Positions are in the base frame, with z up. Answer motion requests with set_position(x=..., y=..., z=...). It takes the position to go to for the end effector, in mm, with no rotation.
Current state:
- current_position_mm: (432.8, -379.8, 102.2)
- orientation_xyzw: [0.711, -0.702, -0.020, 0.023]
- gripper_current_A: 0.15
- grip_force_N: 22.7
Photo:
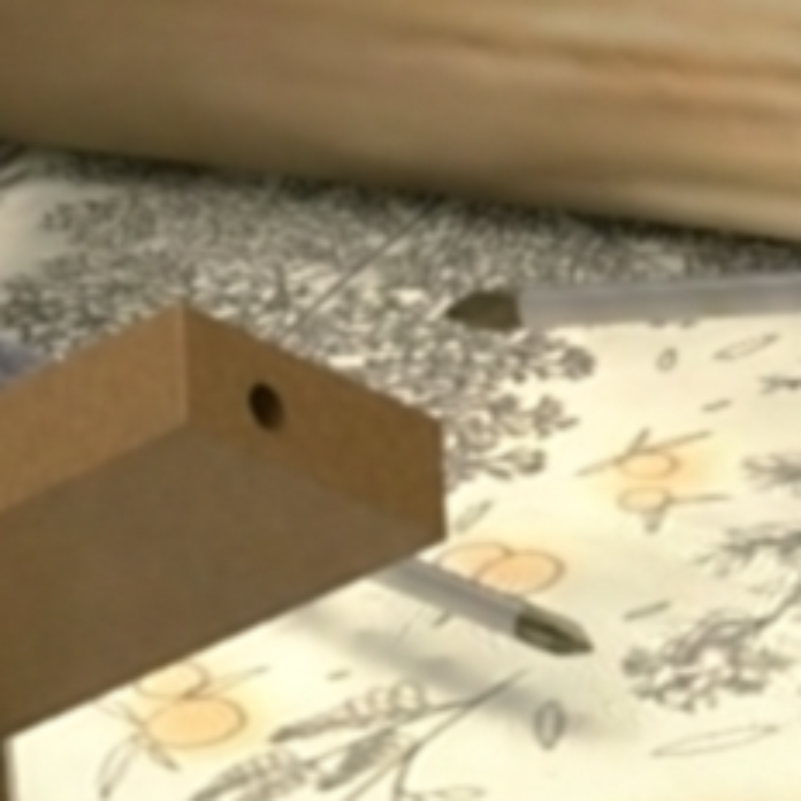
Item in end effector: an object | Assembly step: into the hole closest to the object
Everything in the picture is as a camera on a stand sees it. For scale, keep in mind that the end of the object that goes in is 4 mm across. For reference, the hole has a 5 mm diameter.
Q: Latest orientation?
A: [0.711, -0.702, -0.020, 0.023]

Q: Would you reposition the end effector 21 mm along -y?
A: set_position(x=432.8, y=-400.8, z=102.2)
